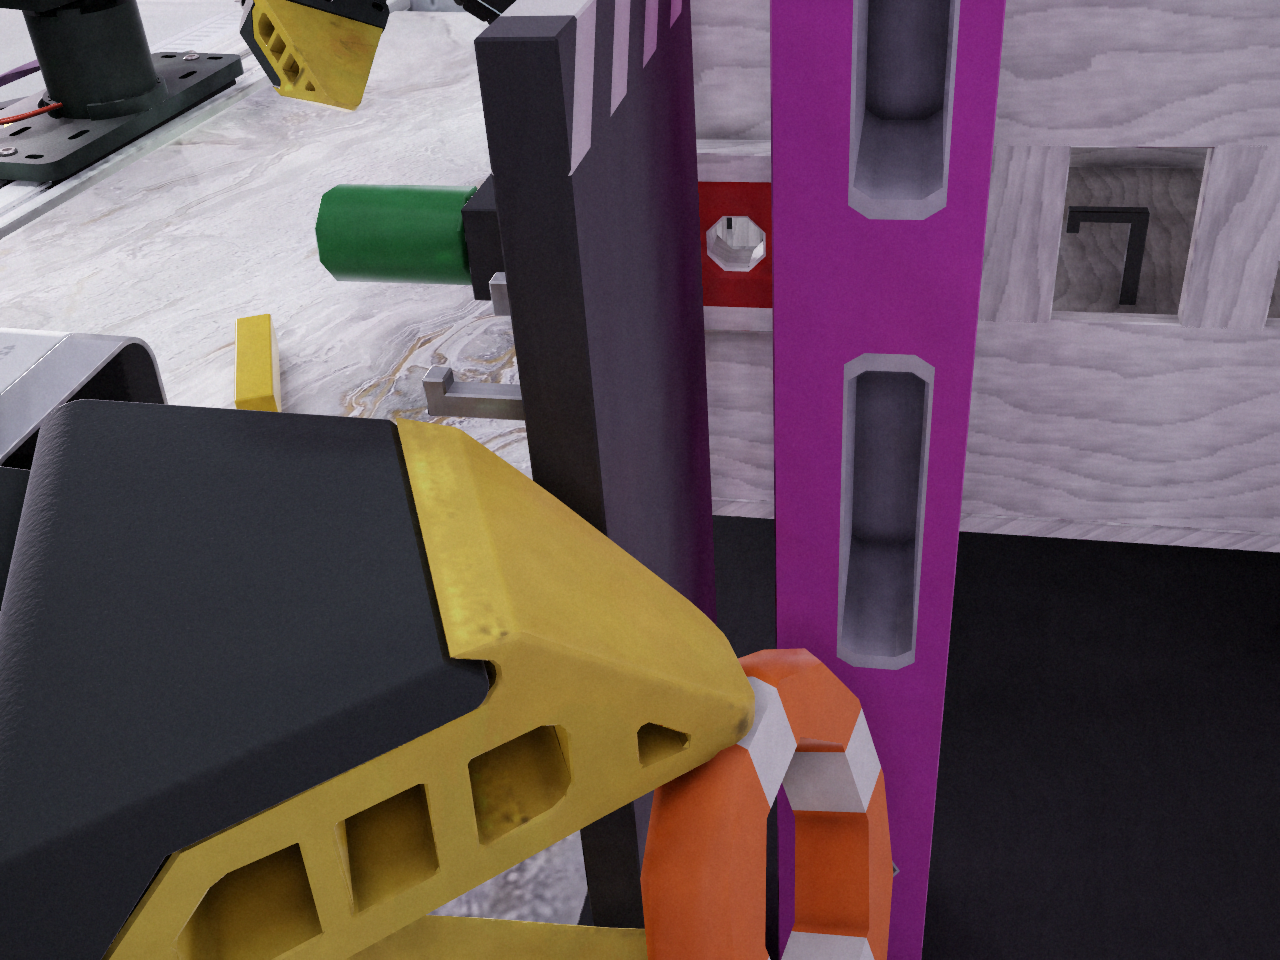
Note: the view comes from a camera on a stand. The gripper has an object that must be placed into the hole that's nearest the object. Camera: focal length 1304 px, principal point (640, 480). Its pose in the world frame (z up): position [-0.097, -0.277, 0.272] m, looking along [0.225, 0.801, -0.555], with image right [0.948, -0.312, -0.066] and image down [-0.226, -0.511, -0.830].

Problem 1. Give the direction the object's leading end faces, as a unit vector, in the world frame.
[0.65, 0.76, -0.01]
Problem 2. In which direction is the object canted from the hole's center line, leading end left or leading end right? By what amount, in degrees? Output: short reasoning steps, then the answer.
Leading end at (838, 728)
30 mm back along its center line: (761, 927)
If it were straight, that would be at (818, 941)
The difference has a component of 57.9 px left
At about 10.04 px/mm, that's 57.9 / 10.04 = 5.8 mm
Its back end leans asin(5.8 / 30) = 11° that way, so its leading end points right
=> Right, 11°
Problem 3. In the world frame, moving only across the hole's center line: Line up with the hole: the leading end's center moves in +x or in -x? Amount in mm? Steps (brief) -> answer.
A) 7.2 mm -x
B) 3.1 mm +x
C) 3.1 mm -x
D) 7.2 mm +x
Move right ≈ 3.3 mm, along [0.87, -0.49, -0.03]
Move away from the camera ≈ -7.4 mm, along [-0.03, 0.02, -1.00]
x: 3.3 × 0.87 + -7.4 × -0.03 = 3.1 mm
=> B
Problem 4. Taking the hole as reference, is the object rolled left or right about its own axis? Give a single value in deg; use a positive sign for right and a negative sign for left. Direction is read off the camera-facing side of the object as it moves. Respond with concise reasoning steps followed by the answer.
Across its leading end, its midline runs from (803, 728) to (874, 729)
Matched to the hole, that would run from (801, 720) to (875, 737)
So it's rolled about 17° left
=> -17
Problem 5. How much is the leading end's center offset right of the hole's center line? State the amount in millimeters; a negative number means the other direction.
-3.3
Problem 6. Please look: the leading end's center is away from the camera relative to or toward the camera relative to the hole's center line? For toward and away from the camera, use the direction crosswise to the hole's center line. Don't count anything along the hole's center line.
Away
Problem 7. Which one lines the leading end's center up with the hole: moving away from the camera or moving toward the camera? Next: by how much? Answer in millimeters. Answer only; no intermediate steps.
Toward, 7.4 mm
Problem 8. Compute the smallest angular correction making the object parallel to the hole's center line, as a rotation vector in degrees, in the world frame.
[1, 0, 11]
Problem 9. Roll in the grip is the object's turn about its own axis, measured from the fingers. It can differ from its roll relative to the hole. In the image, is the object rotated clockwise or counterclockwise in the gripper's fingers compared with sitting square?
counterclockwise
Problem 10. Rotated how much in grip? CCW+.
+19°
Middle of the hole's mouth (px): (881, 524)
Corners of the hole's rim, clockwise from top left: (848, 369), (930, 372), (911, 658), (840, 652)
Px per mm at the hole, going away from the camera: 6.0
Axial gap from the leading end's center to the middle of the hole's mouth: 32.0 mm
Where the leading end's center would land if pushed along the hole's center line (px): (853, 565)
